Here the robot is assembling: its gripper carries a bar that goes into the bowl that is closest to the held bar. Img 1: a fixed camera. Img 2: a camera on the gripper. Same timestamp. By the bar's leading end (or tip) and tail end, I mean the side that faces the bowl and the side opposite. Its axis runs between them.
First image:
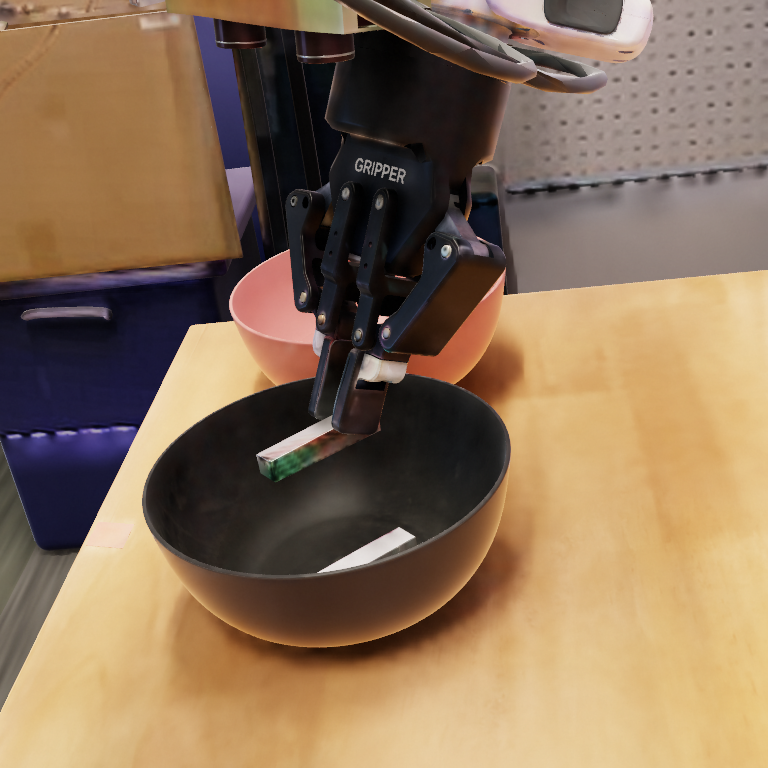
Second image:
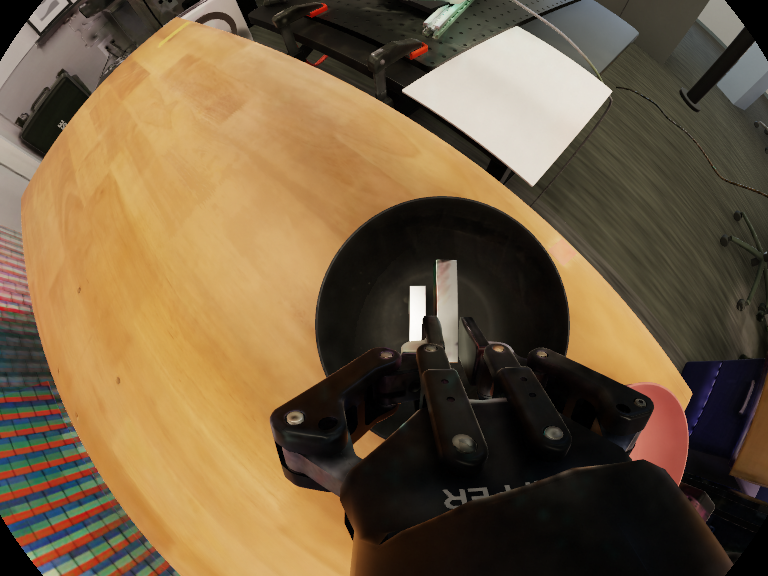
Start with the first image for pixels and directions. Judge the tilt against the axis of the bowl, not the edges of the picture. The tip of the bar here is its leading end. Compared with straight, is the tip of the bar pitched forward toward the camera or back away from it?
The tip is pitched forward toward the camera.

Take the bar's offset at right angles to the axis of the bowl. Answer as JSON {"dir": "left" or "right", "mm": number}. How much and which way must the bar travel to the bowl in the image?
{"dir": "right", "mm": 1}

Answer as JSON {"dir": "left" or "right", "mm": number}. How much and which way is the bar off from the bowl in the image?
{"dir": "left", "mm": 1}

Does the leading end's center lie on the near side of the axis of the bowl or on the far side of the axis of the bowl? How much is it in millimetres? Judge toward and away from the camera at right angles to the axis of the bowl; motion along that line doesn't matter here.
7 mm to the near side

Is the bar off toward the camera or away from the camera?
toward the camera
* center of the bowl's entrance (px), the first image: (325, 460)
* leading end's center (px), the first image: (321, 451)
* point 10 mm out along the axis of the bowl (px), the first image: (322, 442)
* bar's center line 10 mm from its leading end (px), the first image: (318, 432)
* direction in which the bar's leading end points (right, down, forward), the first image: [0.15, 0.88, 0.44]
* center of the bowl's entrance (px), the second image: (451, 320)
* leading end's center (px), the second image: (443, 312)
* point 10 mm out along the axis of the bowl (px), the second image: (453, 319)
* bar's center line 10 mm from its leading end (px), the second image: (447, 310)
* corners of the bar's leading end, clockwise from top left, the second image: (433, 263), (453, 264), (453, 361), (432, 361)
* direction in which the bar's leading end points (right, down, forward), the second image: [0.02, 0.18, 0.98]
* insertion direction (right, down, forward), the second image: [0.05, 0.19, 0.98]
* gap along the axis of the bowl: 9 mm
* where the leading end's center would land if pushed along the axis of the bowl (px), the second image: (441, 313)
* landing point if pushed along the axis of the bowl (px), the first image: (325, 469)

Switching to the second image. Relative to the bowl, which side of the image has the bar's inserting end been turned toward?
Left
